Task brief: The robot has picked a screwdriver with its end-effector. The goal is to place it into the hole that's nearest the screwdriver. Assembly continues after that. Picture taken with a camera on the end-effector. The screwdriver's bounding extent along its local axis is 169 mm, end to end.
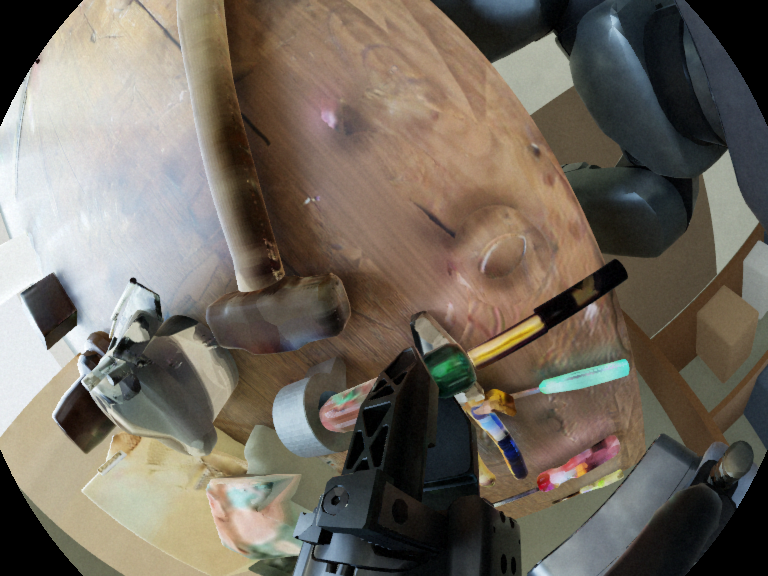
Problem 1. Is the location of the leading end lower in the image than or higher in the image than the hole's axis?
Lower
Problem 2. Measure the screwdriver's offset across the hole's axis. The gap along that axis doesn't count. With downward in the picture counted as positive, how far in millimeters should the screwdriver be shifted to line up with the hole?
-3.0 mm
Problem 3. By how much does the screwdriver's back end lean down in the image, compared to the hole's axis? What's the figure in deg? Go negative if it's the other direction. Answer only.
-3
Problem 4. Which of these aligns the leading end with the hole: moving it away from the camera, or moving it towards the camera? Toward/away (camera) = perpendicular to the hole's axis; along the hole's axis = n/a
Away
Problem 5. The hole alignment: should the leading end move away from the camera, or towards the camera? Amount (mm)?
12.9 mm away
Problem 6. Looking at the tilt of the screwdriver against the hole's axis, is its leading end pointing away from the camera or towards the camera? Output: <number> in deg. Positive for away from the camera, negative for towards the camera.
-2
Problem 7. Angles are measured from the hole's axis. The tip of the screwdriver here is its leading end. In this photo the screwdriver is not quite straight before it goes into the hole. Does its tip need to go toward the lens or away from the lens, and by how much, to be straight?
Away from the lens, 2°
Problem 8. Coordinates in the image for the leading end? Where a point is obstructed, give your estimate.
(328, 418)
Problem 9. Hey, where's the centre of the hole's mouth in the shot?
(334, 411)
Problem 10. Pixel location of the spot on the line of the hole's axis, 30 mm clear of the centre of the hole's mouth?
(375, 398)
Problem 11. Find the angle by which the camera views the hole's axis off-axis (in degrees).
52
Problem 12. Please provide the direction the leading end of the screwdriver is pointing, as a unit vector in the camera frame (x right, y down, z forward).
[-0.83, 0.48, 0.27]
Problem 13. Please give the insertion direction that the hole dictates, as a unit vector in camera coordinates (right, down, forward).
[-0.84, 0.44, 0.32]
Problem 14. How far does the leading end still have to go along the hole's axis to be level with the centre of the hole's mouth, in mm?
4.2 mm
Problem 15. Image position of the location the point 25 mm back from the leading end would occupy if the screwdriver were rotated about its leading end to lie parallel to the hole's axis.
(364, 407)
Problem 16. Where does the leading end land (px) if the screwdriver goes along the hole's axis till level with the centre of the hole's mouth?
(322, 419)
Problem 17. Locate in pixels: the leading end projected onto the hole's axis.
(339, 409)
